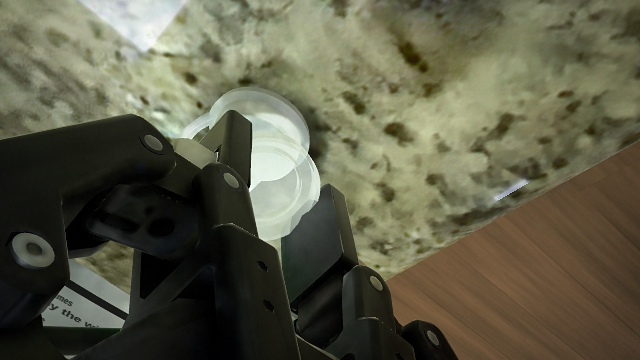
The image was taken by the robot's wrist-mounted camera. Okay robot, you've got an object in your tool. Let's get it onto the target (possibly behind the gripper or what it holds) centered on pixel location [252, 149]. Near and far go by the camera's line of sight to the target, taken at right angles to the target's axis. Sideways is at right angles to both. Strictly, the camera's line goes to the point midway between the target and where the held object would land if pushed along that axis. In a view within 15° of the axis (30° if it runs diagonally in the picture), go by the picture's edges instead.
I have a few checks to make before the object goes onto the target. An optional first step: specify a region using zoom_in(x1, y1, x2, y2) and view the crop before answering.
zoom_in(130, 60, 350, 280)
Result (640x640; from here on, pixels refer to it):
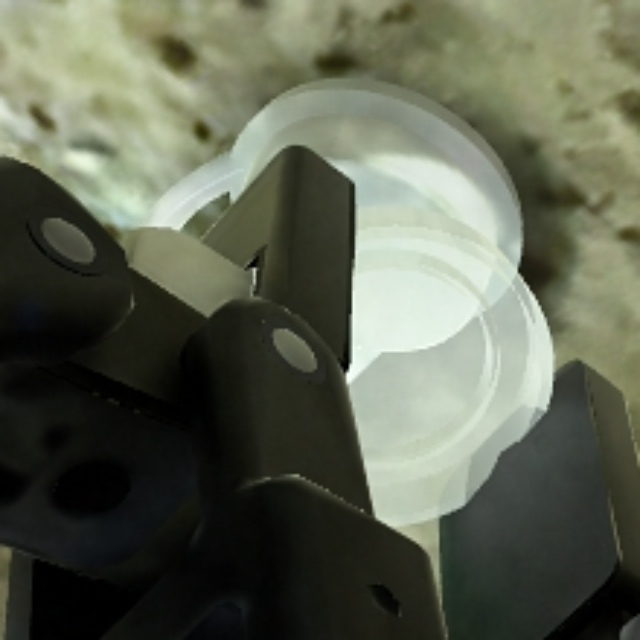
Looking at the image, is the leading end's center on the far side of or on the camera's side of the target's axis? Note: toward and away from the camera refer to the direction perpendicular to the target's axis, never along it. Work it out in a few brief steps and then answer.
Leading end at (381, 351), target at (356, 259)
Gap along the axis ≈ 9.8 mm
Pushed straight on, it lands at (405, 289)
Its miss has a component of 9.7 px away from the camera
Scale that way ≈ 7.22 px/mm
Offset = 9.7 / 7.22 = 1.3 mm
Final answer: Far side
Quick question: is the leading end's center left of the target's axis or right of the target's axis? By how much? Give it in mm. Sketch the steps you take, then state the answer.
Leading end at (381, 351), target at (356, 259)
Gap along the axis ≈ 9.8 mm
Pushed straight on, it lands at (405, 289)
Its miss has a component of 57.5 px right
Scale that way ≈ 9.77 px/mm
Offset = 57.5 / 9.77 = 5.9 mm
Final answer: Right, 5.9 mm
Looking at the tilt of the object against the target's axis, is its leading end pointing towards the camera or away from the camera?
Away
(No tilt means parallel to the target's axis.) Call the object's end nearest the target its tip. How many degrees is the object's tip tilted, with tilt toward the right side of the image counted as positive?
-13°
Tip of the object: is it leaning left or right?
Left.
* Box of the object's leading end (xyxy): [222, 205, 537, 488]
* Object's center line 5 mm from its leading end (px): (386, 372)
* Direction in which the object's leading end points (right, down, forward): [-0.18, -0.41, 0.90]
